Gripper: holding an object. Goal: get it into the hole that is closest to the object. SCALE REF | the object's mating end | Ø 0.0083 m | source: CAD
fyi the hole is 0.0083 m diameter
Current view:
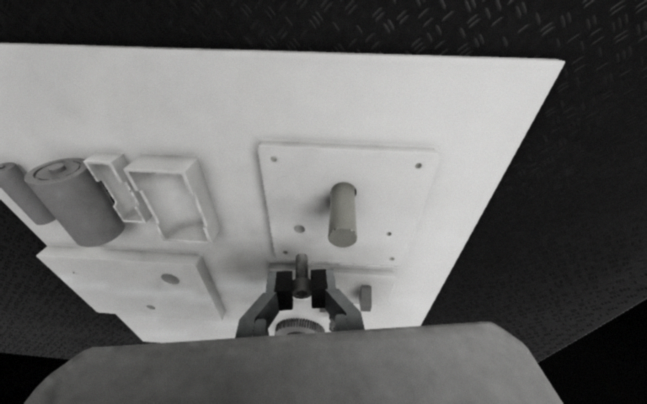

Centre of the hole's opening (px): (299, 229)
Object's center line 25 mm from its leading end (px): (301, 289)
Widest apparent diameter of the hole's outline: 11 px
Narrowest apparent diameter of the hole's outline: 8 px
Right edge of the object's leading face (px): (307, 257)
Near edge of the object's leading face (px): (302, 253)
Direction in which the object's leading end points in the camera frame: [-0.07, -0.66, 0.75]
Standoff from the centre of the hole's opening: 2.5 cm
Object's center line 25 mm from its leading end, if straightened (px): (296, 288)
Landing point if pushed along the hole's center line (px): (305, 231)
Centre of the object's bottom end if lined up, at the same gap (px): (294, 254)

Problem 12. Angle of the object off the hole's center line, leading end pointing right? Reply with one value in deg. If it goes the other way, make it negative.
-8

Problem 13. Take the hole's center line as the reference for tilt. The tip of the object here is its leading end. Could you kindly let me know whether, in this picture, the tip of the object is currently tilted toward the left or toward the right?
The tip is tilted toward the left.

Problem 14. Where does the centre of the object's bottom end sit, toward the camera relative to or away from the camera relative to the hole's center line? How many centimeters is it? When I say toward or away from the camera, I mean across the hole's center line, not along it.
Away, 0.1 cm

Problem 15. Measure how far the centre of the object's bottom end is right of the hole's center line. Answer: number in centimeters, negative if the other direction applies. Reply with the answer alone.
+0.5

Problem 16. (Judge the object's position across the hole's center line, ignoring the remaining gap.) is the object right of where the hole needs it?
yes
